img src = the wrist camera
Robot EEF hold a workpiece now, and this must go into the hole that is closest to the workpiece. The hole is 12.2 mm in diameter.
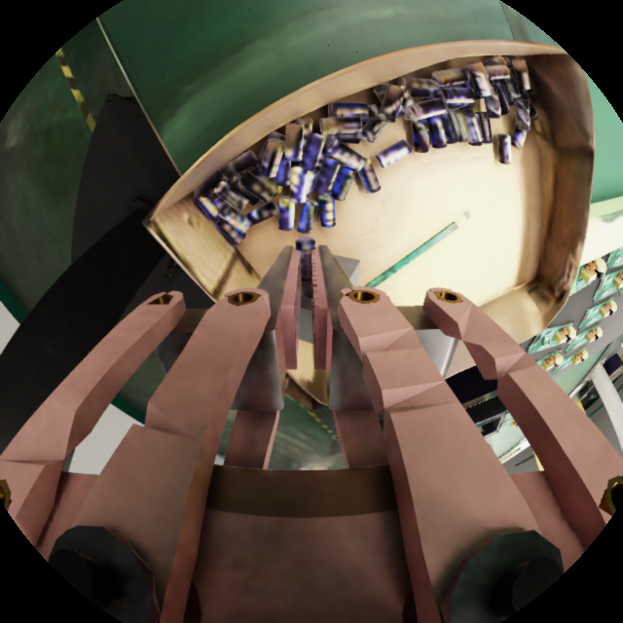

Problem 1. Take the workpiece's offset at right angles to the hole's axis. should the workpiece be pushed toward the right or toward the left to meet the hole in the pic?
toward the right

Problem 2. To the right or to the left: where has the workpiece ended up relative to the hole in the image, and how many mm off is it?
To the left, 4.0 mm

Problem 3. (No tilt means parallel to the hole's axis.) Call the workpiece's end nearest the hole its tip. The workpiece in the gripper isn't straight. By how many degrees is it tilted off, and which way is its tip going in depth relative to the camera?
9°, tip toward the camera

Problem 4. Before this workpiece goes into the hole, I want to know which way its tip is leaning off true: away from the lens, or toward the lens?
Toward the lens
